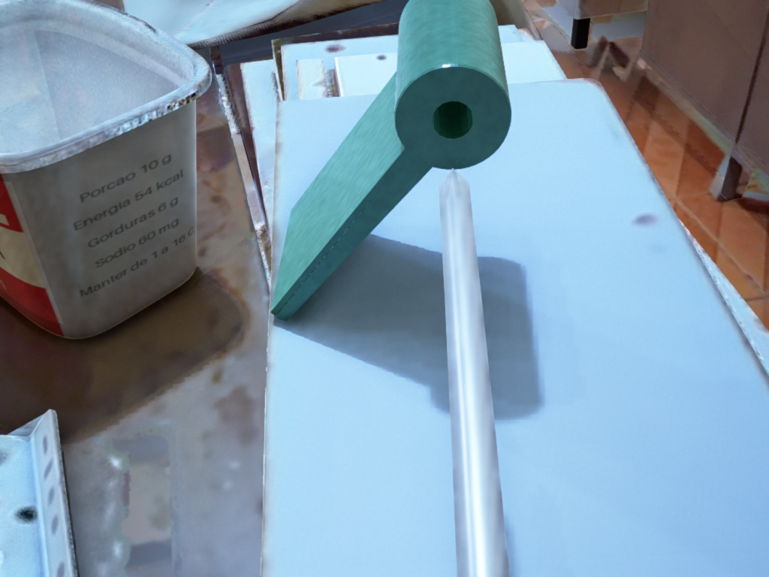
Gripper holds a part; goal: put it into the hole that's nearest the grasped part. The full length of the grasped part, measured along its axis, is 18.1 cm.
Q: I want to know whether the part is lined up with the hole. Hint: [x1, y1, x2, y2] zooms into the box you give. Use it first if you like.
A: [200, 0, 540, 340]
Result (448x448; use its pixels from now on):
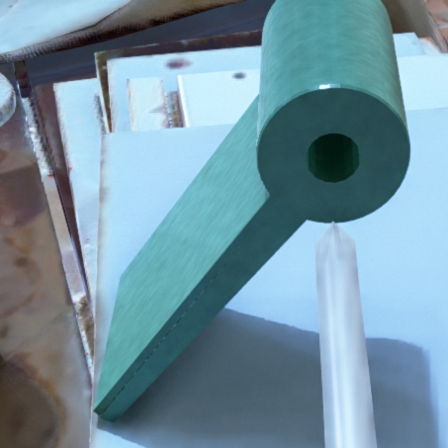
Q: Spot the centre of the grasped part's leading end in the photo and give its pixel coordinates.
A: x=333, y=224
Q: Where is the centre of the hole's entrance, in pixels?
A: x=333, y=158
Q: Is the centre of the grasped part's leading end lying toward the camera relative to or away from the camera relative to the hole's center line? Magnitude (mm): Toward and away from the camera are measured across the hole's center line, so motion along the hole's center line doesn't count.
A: 3.2 mm toward
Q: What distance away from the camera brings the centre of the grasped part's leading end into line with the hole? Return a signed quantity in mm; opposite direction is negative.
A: 3.2
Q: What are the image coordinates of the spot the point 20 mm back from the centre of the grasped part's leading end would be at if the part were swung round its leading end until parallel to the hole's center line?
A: x=337, y=319
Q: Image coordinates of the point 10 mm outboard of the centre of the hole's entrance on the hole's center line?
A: x=335, y=194
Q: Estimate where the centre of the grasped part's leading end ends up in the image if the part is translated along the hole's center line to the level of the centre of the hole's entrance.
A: x=329, y=137
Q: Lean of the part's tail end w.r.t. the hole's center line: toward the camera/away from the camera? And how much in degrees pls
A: 2 degrees toward
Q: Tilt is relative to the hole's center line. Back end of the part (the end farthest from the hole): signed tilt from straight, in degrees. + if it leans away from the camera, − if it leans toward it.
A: -2°
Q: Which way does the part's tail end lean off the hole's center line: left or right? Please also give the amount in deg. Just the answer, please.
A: 1 degree right
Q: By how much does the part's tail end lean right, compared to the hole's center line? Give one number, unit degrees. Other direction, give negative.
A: 1
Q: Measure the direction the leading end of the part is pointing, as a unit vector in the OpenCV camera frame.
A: [0.03, -0.60, 0.80]
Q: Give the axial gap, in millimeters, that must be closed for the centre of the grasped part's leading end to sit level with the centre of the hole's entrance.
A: 22.6 mm
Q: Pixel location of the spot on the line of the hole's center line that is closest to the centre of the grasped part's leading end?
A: x=337, y=245
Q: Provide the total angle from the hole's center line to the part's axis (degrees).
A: 3
